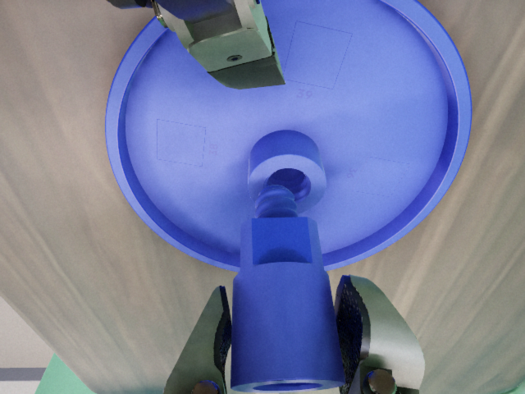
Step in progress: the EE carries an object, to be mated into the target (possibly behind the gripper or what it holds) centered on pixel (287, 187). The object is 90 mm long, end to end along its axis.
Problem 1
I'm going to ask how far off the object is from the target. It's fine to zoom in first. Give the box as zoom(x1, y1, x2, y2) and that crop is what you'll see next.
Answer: zoom(160, 130, 370, 340)
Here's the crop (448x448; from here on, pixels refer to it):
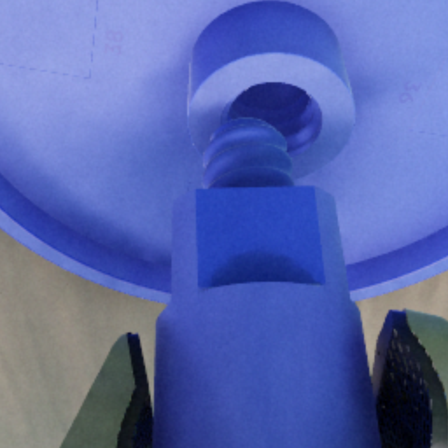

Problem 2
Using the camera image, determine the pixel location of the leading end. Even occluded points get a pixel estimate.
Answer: (244, 137)

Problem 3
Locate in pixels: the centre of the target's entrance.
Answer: (271, 122)

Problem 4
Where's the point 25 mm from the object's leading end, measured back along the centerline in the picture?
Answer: (250, 224)

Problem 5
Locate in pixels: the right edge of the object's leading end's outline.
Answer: (280, 134)

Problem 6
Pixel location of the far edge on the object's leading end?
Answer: (246, 157)

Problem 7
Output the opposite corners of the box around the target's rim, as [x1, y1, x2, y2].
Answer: [221, 82, 322, 159]

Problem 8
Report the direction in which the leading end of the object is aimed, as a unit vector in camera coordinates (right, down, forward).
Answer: [-0.03, -0.81, 0.58]

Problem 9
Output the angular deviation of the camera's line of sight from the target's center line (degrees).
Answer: 39

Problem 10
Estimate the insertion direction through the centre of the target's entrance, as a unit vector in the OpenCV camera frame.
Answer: [0.00, -0.65, 0.76]

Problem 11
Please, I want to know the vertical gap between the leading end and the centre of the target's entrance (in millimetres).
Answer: 5

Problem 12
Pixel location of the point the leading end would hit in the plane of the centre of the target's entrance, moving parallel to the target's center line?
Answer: (244, 123)

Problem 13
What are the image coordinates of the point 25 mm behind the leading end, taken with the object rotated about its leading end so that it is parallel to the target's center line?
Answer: (248, 208)

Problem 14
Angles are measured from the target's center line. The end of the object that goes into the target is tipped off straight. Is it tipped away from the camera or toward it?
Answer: toward

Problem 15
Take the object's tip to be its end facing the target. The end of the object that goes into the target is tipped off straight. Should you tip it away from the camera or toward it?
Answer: away
